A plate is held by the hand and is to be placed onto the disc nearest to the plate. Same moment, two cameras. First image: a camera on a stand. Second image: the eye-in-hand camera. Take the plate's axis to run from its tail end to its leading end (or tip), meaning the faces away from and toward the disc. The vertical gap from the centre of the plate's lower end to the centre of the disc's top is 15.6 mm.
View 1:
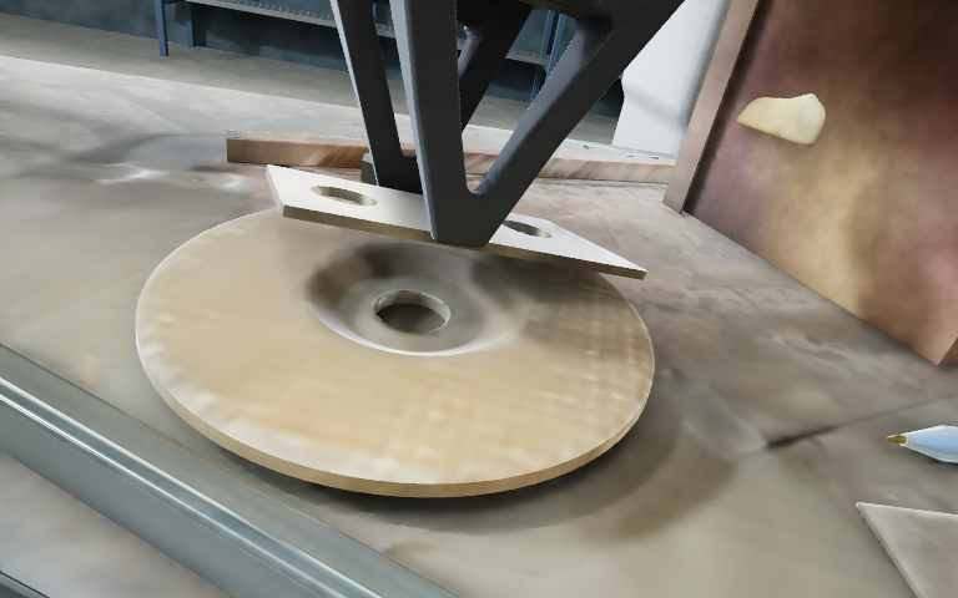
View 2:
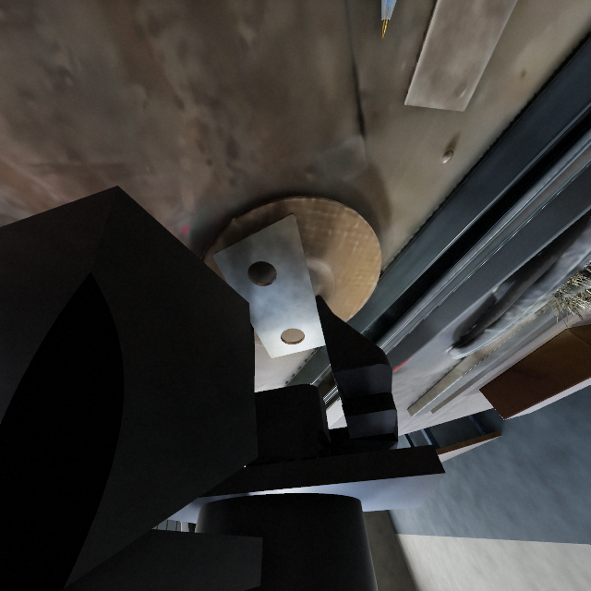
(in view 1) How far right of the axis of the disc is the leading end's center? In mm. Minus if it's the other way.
9.0
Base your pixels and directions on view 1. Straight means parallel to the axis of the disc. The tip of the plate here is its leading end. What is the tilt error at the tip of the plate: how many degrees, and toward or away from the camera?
11° toward the camera
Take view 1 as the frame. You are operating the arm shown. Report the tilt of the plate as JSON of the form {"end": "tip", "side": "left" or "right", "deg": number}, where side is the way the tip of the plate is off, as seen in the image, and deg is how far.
{"end": "tip", "side": "left", "deg": 5}
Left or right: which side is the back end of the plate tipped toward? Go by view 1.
Right
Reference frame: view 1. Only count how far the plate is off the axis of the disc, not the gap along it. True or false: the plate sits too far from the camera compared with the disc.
True
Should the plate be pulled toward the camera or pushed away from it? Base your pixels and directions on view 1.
pulled
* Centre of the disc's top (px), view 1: (416, 290)
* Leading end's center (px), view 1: (455, 227)
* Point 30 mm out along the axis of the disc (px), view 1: (429, 195)
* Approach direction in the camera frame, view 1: [-0.17, 0.85, 0.49]
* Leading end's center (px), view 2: (280, 300)
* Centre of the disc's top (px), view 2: (295, 293)
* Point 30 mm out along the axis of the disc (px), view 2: (305, 321)
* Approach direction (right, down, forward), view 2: [-0.22, -0.67, 0.71]
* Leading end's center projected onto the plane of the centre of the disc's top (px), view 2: (276, 286)
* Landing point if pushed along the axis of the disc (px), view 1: (448, 271)
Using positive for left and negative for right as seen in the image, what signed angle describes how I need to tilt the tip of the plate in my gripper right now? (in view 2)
9°
